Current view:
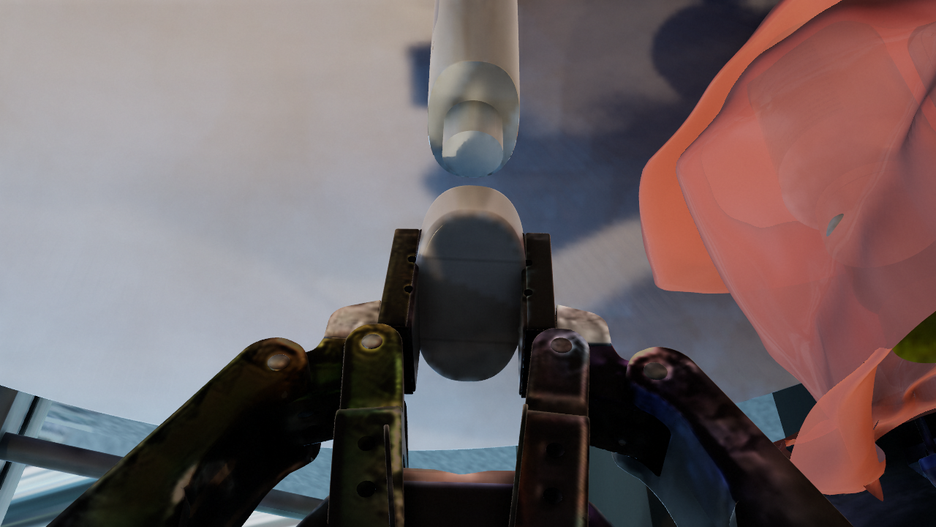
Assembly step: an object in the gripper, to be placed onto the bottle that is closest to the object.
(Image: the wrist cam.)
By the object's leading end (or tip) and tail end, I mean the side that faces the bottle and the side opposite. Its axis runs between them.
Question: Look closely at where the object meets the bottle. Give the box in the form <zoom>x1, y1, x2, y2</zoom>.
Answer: <zoom>300, 70, 630, 400</zoom>
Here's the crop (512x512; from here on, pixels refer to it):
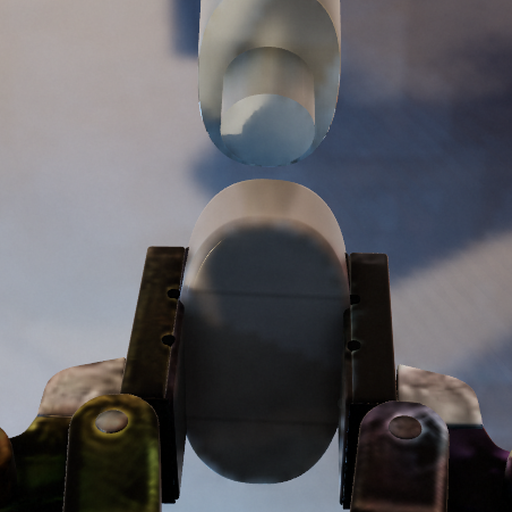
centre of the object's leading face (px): (264, 308)
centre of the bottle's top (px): (267, 131)
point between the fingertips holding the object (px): (265, 297)
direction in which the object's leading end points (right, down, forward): [0.02, -0.38, 0.93]

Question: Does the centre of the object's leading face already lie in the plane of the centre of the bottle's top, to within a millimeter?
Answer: no
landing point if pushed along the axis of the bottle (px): (269, 145)
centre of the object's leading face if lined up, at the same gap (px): (262, 294)

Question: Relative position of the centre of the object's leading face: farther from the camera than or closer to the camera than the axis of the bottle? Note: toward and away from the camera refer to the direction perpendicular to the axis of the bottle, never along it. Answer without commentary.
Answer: farther

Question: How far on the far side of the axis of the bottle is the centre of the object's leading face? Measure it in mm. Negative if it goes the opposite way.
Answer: 3.5

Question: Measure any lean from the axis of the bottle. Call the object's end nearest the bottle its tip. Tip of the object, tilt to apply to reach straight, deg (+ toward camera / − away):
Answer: 27°

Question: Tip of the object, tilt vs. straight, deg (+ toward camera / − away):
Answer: -27°
